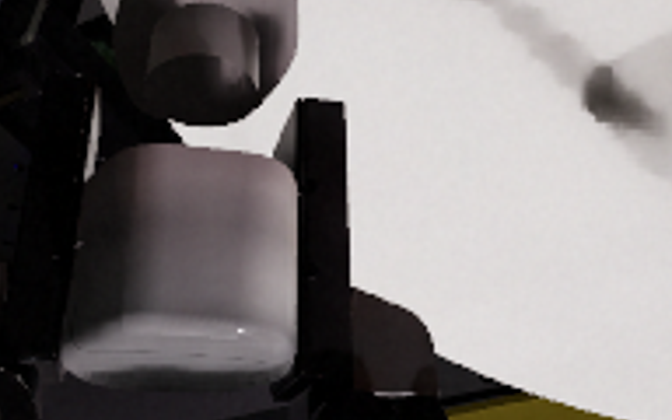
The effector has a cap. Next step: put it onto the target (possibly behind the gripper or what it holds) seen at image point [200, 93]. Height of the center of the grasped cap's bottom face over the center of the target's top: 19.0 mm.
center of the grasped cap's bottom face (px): x=188, y=204
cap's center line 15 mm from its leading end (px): x=179, y=317
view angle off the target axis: 50°
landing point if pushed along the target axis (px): x=197, y=101
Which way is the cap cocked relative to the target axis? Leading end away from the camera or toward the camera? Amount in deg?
toward, 15°
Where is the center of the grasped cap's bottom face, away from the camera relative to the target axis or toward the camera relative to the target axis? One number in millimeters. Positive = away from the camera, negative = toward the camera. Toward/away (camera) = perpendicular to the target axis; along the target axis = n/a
1.8
